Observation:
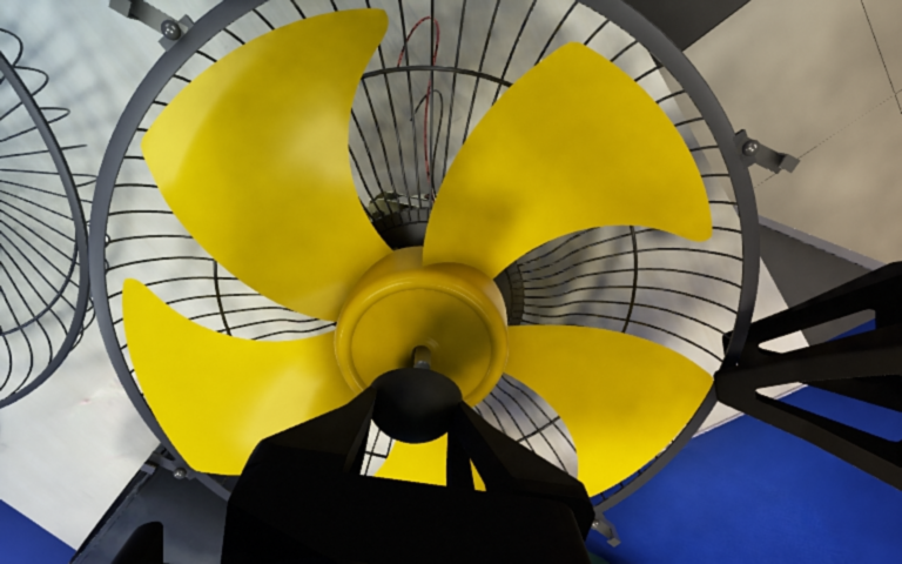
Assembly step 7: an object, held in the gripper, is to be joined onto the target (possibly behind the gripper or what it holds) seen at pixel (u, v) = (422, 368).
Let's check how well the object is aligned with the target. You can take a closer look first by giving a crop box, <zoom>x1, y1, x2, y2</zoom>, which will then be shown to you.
<zoom>350, 330, 490, 470</zoom>
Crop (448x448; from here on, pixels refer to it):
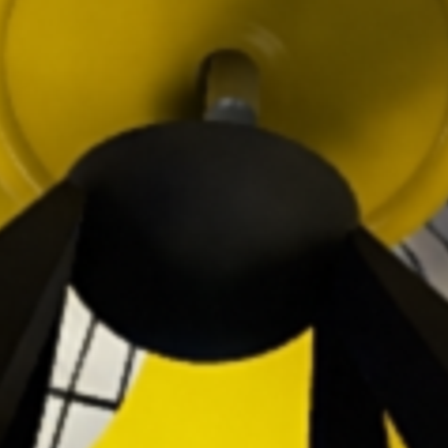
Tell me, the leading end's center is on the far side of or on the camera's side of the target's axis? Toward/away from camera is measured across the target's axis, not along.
far side
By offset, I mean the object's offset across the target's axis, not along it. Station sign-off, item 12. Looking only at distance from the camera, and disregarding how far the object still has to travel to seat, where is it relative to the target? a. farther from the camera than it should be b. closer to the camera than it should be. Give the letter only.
a
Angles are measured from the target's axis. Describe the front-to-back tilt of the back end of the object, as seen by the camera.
Leaning away from the camera
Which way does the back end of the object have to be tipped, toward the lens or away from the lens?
Toward the lens
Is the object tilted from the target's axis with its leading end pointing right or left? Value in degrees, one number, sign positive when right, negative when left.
1
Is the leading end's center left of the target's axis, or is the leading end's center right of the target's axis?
left
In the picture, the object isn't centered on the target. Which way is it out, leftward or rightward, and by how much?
Leftward, 2 mm
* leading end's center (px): (209, 217)
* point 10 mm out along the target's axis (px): (227, 170)
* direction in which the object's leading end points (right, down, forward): [0.03, -0.64, 0.77]
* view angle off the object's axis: 55°
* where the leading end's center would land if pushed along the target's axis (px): (215, 160)
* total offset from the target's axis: 6 mm
